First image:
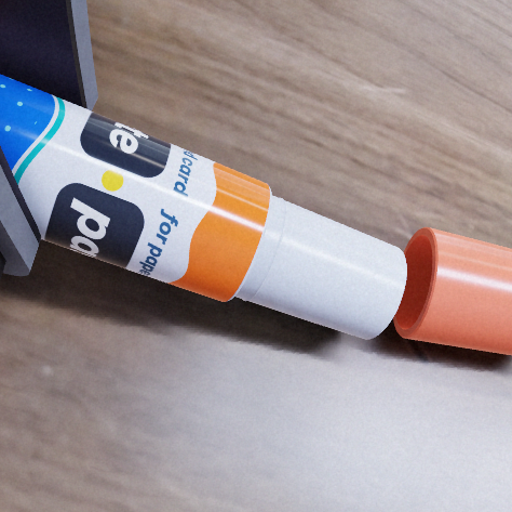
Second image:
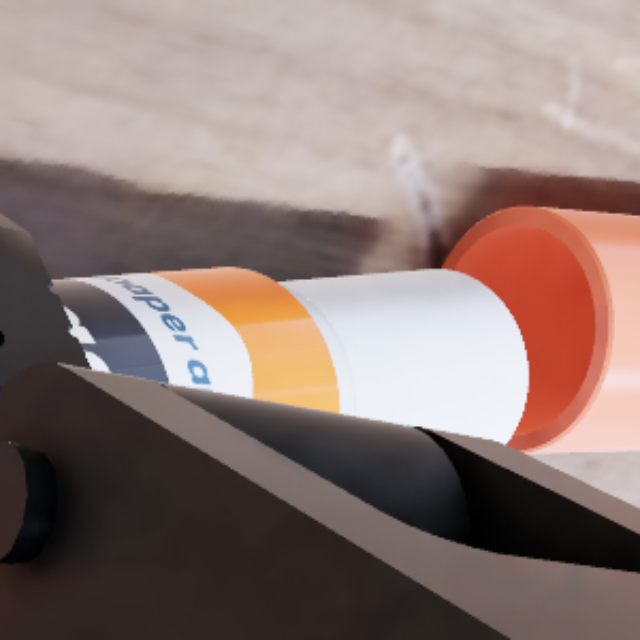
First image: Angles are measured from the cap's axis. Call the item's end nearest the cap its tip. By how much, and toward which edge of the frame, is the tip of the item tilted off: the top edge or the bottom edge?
8.2° toward the bottom edge
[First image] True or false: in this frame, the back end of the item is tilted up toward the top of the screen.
True
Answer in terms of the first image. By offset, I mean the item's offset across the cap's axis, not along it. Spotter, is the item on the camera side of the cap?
Yes
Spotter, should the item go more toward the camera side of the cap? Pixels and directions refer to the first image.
No
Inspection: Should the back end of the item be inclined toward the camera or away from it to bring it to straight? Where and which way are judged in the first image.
The back end should be inclined 9.3° away from the camera.
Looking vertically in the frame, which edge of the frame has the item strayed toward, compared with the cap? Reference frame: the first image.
The bottom edge
